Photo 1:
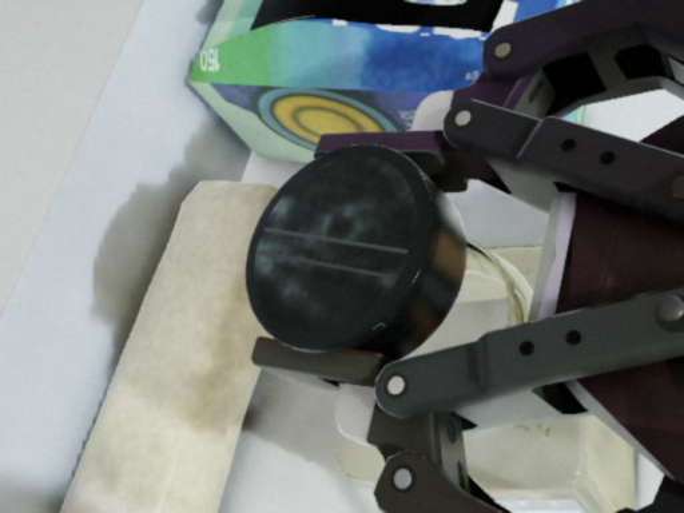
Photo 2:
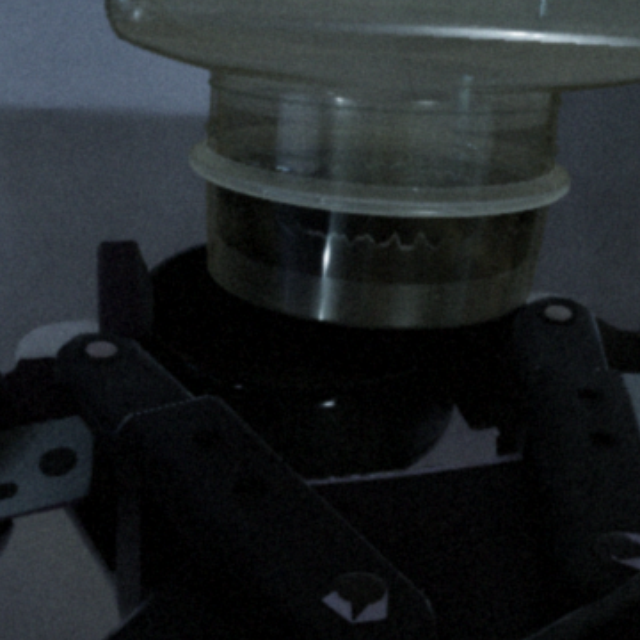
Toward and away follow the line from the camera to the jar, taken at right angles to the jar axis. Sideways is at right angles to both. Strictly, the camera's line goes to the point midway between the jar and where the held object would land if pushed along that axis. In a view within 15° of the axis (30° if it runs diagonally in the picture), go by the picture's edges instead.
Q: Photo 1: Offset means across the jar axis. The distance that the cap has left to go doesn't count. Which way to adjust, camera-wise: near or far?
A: Near.

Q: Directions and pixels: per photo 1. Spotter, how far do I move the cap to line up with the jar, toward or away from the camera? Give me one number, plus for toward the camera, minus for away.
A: +14 mm

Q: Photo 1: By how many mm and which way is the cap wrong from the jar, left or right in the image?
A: 2 mm left

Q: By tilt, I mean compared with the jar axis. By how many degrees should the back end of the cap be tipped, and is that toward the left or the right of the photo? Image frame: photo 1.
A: 7°, toward the right.

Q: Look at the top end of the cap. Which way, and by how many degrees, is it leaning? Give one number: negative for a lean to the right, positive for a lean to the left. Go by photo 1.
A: +7°
